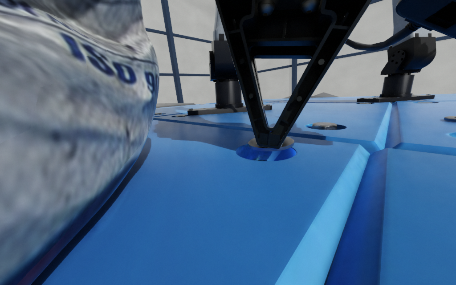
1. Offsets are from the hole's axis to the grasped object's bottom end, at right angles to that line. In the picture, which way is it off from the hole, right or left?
right
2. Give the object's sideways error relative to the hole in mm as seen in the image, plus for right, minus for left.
+3.7 mm
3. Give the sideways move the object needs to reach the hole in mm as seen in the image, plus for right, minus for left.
-3.7 mm
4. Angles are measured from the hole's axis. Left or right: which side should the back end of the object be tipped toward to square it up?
Right
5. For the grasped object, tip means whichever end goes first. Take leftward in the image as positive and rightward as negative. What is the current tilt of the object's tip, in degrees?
-3°
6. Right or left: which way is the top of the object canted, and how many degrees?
Left, 3 degrees
